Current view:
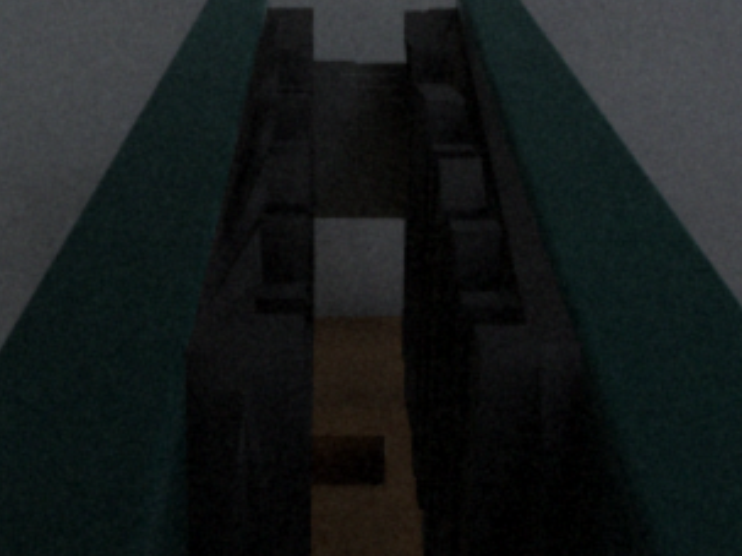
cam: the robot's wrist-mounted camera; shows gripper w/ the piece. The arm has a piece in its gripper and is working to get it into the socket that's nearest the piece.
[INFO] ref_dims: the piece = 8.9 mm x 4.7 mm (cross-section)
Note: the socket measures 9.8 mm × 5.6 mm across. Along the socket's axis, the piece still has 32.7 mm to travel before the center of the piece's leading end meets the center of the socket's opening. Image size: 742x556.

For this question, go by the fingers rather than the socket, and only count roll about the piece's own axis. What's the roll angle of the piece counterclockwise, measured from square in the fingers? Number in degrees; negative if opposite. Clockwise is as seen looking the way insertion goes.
-0.3

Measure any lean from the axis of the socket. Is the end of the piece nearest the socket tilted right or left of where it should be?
left

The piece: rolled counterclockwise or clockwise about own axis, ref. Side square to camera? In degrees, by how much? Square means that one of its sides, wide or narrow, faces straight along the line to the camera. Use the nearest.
0.6° counterclockwise

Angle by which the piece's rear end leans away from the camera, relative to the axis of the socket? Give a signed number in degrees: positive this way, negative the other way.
13.3

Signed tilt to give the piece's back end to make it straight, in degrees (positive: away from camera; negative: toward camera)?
-13.3°

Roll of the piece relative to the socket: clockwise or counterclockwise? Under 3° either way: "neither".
neither

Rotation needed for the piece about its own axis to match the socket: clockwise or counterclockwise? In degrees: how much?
0.5° counterclockwise

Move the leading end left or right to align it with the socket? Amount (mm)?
2.4 mm left

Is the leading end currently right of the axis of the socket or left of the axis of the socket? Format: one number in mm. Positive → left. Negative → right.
-2.4
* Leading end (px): (354, 203)
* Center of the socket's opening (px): (336, 459)
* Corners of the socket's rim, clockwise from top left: (288, 435), (384, 435), (386, 484), (286, 484)
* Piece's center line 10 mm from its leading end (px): (355, 92)
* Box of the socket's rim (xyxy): [286, 435, 386, 484]
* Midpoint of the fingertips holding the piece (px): (360, 145)
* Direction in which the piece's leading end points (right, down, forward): [0.02, 0.91, 0.42]
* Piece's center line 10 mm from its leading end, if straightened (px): (351, 107)
